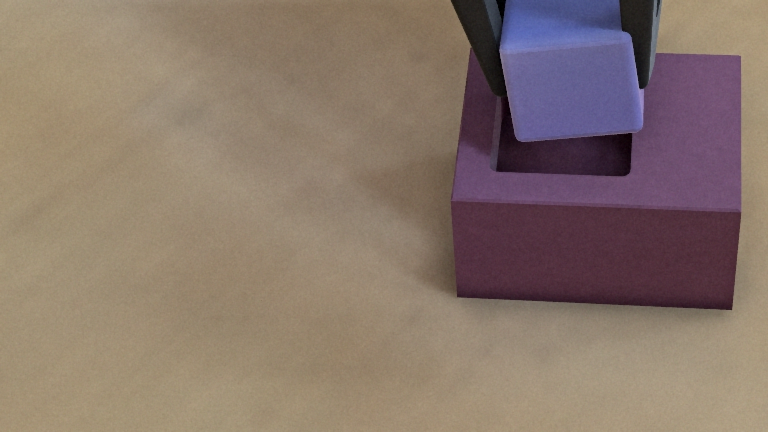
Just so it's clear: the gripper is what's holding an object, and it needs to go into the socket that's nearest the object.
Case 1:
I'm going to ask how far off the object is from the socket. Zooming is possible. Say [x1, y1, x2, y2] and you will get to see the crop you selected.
[340, 0, 690, 350]
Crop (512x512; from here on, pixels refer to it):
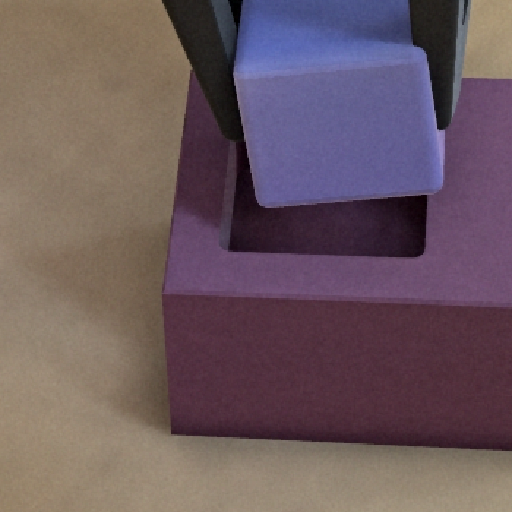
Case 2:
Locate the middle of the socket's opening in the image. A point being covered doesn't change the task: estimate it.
(326, 177)
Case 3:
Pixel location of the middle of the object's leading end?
(353, 148)
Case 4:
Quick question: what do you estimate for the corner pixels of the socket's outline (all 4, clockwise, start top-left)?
(234, 100), (431, 106), (424, 258), (217, 250)
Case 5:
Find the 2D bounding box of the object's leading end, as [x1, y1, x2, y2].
[257, 85, 446, 213]
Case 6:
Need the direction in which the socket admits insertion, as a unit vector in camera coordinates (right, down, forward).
[0.07, 0.67, 0.74]
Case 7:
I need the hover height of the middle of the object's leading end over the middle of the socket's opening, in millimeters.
8 mm
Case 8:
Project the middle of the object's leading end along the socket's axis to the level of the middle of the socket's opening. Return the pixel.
(353, 185)
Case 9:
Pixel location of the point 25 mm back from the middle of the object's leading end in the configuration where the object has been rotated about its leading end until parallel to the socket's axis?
(354, 29)
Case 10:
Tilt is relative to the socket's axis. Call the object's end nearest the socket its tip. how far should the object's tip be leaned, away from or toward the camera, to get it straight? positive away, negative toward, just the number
+10°
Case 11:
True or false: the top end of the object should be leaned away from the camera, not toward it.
False
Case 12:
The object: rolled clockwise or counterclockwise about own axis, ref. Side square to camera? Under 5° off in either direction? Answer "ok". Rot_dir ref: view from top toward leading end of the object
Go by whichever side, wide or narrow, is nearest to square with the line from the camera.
clockwise
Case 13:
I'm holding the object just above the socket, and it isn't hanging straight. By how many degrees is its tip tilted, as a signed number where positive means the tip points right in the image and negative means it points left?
8°
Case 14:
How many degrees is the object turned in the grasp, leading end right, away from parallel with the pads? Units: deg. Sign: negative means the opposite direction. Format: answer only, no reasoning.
0
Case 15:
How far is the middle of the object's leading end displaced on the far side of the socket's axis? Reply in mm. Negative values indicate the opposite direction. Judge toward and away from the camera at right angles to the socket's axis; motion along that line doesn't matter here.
-2
